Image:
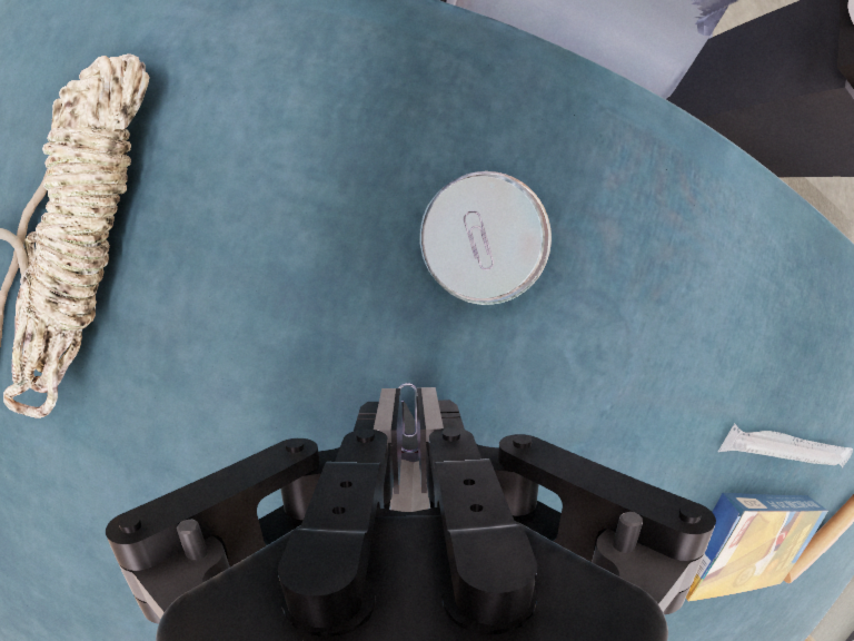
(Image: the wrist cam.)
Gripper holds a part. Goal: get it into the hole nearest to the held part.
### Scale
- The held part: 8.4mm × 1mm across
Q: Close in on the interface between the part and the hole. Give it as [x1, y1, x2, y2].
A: [360, 380, 480, 500]
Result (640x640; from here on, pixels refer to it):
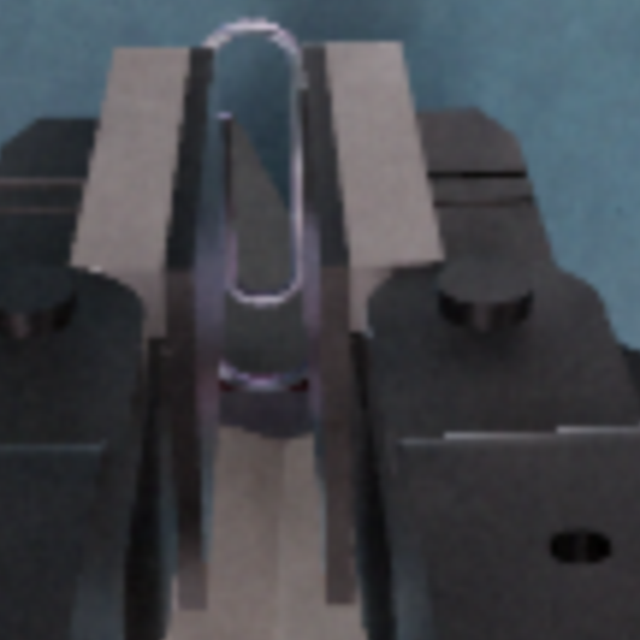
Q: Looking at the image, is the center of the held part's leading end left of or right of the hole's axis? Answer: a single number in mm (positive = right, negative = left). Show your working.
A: Leading end at (267, 391), hole at (274, 382)
Gap along the axis ≈ 0.1 mm
Pushed straight in, it lands at (267, 392)
Its miss has a component of 6.9 px left
Scale that way ≈ 13.84 px/mm
Offset = 6.9 / 13.84 = 0.5 mm
Final answer: -0.5
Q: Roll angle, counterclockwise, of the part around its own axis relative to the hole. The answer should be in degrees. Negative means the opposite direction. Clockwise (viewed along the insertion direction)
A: -1
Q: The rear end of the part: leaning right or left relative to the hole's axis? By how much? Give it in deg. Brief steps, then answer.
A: Leading end at (267, 391)
20 mm back along its center line: (259, 138)
If it were straight, that would be at (279, 140)
The difference has a component of 20.6 px left
At about 14.53 px/mm, that's 20.6 / 14.53 = 1.4 mm
Its rear end leans asin(1.4 / 20) = 4° that way, so its leading end points right
Final answer: 4° left
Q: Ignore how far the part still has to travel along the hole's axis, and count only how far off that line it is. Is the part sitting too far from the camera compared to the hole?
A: No
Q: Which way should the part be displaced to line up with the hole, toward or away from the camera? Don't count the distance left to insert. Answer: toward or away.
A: away
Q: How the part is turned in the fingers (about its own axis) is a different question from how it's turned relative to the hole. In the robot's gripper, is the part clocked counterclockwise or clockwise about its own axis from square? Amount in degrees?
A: 3° counterclockwise
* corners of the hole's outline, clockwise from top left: (206, 373), (340, 373), (343, 390), (208, 390)
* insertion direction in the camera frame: [-0.06, 0.97, 0.22]
